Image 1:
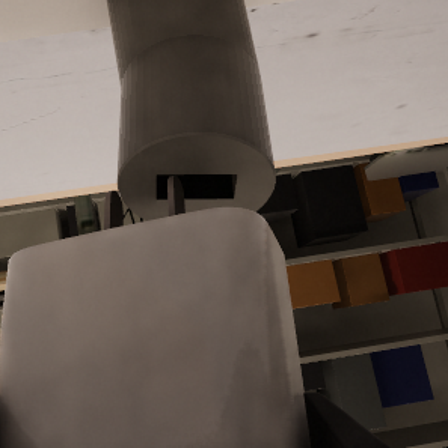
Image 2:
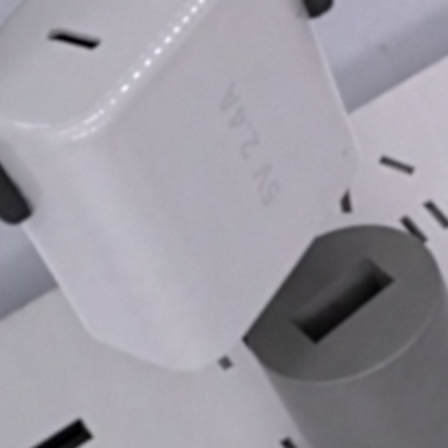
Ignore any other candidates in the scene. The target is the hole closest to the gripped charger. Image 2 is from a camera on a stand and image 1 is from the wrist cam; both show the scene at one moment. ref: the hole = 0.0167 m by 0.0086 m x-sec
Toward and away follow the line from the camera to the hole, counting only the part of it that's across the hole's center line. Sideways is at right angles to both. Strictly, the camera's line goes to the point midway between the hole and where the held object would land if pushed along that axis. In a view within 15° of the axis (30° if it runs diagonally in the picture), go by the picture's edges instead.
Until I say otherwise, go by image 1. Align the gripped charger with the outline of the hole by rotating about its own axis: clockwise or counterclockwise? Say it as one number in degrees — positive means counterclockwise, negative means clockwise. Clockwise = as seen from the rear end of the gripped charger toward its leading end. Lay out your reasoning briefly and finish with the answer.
Across its leading end, its midline runs from [111, 193] to [178, 177]
Matched to the hole, that would run from [108, 186] to [180, 184]
So it's rolled about 21° counterclockwise
Final answer: -21
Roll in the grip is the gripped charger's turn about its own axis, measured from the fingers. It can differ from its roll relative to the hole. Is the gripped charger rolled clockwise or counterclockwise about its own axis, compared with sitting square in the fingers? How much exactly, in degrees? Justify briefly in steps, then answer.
Across its leading end, its midline runs from [111, 193] to [178, 177]
Square in the fingers, that would run from [108, 186] to [180, 185]
So it's rolled about 22° counterclockwise
Final answer: 22 deg counterclockwise
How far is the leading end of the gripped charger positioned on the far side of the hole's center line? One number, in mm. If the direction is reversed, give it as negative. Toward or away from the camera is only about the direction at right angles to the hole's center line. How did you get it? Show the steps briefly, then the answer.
Image 1: leading end at [144, 185], hole at [195, 187]
Image 2: leading end at [258, 301], hole at [341, 299]
Let g be the gap along the axis, d the offset away from image 1's camera, and s the offset to the right in image 1
s ≈ -10.5 mm
In image 1 it looks -0.8 mm out along the axis: 0.79 g + 0.61 d + 0.03 s = -0.8
In image 2 it looks 5.8 mm out along the axis: 0.71 g - 0.67 d + 0.21 s = 5.8
Solving: g = 4.7 mm, d = -6.9 mm
Final answer: -6.9
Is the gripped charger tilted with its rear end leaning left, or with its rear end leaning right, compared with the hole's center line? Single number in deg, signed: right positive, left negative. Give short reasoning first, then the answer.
Leading end at [144, 185]
30 mm back along its center line: [146, 330]
If it were straight, that would be at [142, 325]
The difference has a component of 2.8 px right
At about 5.84 px/mm, that's 2.8 / 5.84 = 0.5 mm
Its rear end leans asin(0.5 / 30) = 1° that way, so its leading end points left
Final answer: +1
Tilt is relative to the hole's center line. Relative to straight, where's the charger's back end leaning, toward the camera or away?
It's leaning away from the camera.
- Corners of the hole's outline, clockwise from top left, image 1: [155, 174], [237, 174], [233, 199], [156, 199]
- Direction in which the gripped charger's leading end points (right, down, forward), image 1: [0.00, -0.83, 0.56]
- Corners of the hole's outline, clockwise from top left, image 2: [286, 318], [366, 255], [396, 280], [315, 345]
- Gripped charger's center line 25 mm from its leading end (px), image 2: [208, 200]
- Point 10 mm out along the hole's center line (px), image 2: [320, 259]
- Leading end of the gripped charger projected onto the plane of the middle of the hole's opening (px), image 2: [268, 320]
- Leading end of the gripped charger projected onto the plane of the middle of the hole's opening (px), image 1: [144, 167]
